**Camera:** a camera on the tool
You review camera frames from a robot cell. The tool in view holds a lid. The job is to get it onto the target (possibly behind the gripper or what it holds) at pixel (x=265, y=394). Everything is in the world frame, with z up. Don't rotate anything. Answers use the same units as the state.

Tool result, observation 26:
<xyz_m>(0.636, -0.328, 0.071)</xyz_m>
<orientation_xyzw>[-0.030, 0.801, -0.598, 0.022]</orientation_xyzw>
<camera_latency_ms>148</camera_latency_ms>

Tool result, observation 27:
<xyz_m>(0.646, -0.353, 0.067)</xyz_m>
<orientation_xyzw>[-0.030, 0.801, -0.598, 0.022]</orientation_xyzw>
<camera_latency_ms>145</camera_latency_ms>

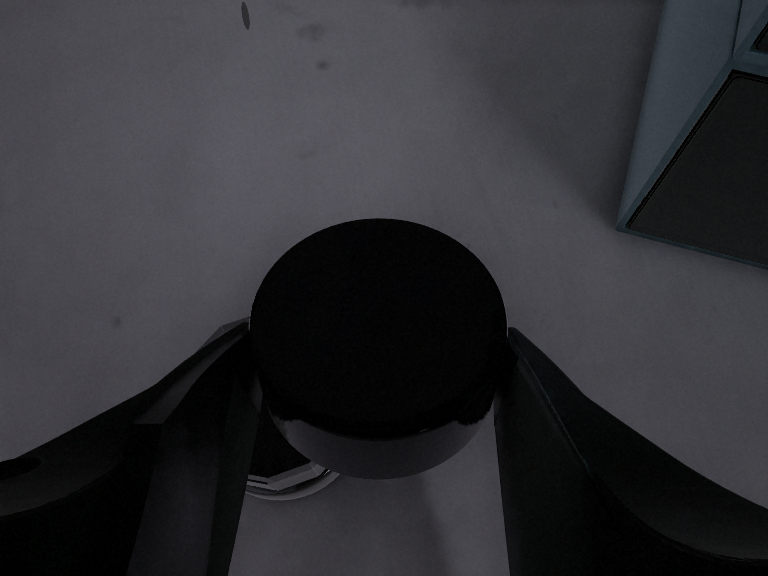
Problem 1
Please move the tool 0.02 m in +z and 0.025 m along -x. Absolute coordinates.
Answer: (0.621, -0.353, 0.087)
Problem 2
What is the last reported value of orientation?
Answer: [-0.030, 0.801, -0.598, 0.022]
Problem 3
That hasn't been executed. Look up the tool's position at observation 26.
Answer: (0.636, -0.328, 0.071)
